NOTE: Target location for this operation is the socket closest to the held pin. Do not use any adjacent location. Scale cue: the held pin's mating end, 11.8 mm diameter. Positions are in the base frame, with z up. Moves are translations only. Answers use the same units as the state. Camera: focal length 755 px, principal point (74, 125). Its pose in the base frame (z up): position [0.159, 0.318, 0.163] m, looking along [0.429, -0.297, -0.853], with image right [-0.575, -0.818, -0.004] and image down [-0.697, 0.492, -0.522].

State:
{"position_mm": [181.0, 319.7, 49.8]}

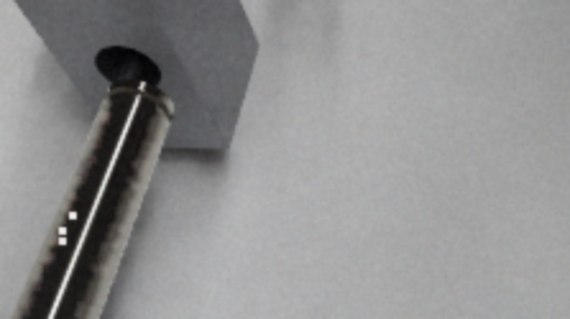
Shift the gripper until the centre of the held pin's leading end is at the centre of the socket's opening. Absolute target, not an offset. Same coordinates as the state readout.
[189.1, 316.2, 46.9]
